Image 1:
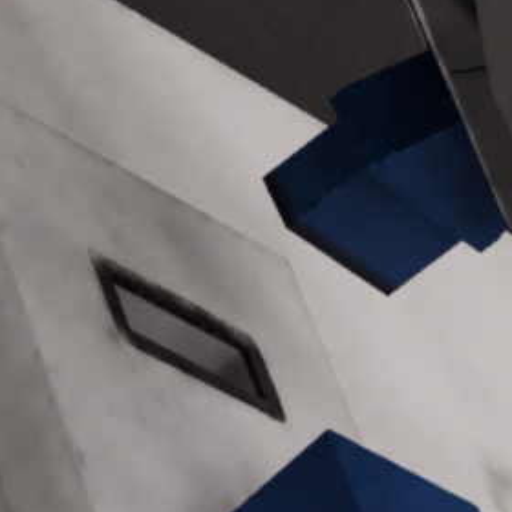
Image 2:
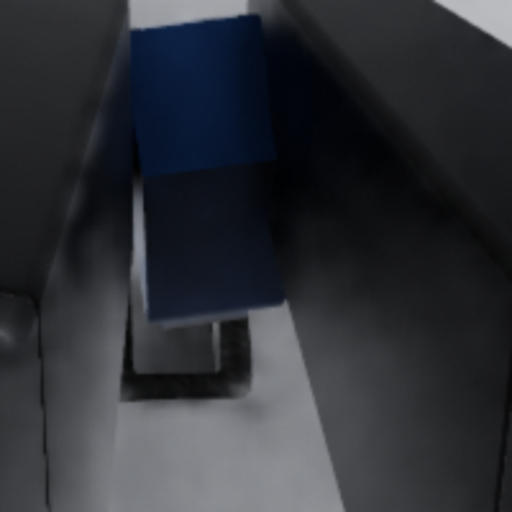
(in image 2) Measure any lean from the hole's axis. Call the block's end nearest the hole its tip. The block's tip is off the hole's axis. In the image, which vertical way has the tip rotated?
Down

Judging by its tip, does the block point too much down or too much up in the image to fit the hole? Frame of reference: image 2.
down

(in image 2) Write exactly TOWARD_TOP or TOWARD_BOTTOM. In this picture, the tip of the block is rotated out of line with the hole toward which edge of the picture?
TOWARD_BOTTOM

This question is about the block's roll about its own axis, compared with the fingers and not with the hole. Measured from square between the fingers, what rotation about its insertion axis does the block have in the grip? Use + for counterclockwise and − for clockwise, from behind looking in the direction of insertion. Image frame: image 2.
5.9°

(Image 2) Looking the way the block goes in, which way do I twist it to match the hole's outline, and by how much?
Clockwise, 6.8°

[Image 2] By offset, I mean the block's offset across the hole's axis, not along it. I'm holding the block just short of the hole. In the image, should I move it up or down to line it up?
down
